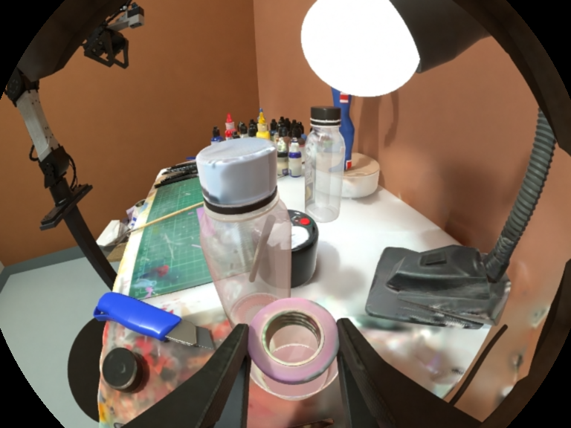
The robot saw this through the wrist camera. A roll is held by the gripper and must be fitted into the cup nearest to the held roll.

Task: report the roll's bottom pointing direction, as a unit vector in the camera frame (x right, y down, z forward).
[0.04, 0.78, 0.62]
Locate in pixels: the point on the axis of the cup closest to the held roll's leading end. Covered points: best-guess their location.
[293, 346]
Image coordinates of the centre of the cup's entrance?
[293, 350]
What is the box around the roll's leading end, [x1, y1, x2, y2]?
[252, 311, 334, 384]
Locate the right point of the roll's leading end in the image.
[334, 343]
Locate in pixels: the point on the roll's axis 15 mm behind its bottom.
[293, 338]
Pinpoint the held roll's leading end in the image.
[293, 346]
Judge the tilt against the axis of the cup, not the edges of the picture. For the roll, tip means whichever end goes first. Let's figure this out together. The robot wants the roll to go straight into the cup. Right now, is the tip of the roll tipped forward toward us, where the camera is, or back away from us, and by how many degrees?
Back away from us, 5 degrees.
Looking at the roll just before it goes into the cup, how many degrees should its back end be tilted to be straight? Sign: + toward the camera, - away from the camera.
-5°
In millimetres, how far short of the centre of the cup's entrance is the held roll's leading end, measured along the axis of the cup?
5.6 mm
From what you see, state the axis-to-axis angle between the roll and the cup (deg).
5 degrees
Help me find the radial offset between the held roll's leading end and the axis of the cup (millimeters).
0.4 mm
